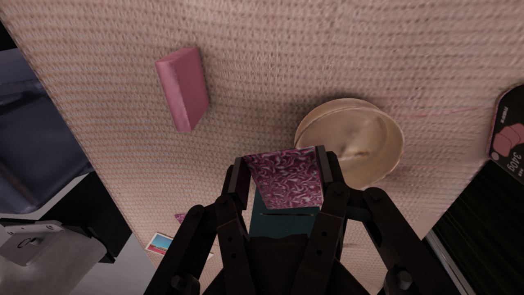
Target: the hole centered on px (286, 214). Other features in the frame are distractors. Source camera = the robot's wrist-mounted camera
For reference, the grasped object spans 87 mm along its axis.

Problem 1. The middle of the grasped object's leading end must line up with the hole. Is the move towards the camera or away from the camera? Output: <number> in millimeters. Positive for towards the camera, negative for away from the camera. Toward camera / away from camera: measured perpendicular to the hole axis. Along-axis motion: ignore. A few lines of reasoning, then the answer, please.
Leading end at (294, 207), hole at (286, 214)
Gap along the axis ≈ 39.0 mm
Pushed straight in, it lands at (294, 229)
Its miss has a component of 15.0 px towards the camera
Scale that way ≈ 0.73 px/mm
Offset = 15.0 / 0.73 = 20.5 mm
So: -20.5

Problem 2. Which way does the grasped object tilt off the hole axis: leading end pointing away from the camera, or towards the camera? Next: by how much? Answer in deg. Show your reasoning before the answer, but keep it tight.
If it were straight, the grasped object would be seen about 38° from end-on
It's seen about 29° from end-on
Its rear end leans 38 - 29 = 9° towards the camera, so its leading end points away from the camera
So: Away, 9°

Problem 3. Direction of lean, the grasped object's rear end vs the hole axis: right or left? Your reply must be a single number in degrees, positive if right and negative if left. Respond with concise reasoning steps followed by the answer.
Leading end at (294, 207)
50 mm back along its center line: (285, 179)
If it were straight, that would be at (293, 172)
The difference has a component of 8.1 px left
At about 1.13 px/mm, that's 8.1 / 1.13 = 7.2 mm
Its rear end leans asin(7.2 / 50) = 8° that way, so its leading end points right
So: -8

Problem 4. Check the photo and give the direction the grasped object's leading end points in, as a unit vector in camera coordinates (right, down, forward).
[0.25, 0.69, 0.68]
